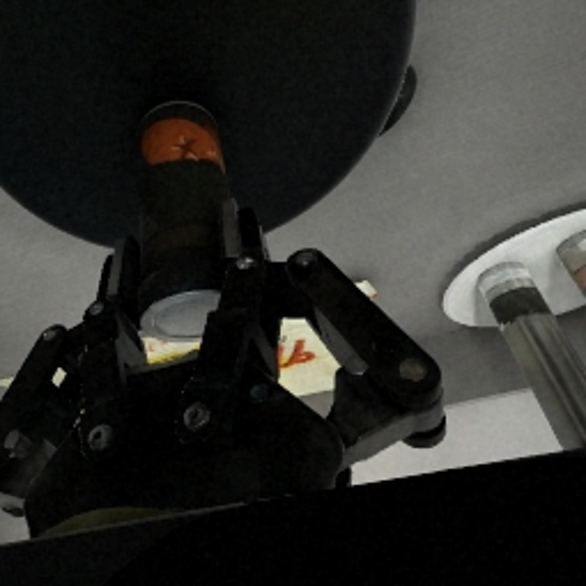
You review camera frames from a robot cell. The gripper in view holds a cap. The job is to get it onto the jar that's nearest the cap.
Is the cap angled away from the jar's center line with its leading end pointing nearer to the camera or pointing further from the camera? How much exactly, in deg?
Nearer, 5°

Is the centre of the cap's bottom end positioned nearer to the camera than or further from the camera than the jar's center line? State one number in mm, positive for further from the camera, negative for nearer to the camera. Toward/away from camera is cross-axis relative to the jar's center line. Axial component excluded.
-1.9

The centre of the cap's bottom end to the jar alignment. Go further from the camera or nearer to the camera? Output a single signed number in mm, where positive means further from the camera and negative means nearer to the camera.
1.9

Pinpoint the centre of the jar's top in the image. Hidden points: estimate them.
[192, 278]

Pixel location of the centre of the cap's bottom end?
[190, 290]

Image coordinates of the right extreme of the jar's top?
[244, 272]

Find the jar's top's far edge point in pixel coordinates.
[195, 306]

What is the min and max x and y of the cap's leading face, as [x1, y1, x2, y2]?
[138, 260, 242, 314]

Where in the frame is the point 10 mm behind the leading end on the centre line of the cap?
[193, 313]

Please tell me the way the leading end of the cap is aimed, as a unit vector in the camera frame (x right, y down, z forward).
[-0.12, -0.87, 0.48]

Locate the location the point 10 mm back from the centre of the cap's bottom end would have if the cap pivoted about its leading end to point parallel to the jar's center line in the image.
[192, 312]

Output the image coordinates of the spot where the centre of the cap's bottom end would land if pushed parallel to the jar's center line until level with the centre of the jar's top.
[188, 275]

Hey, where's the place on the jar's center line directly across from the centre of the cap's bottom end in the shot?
[194, 292]
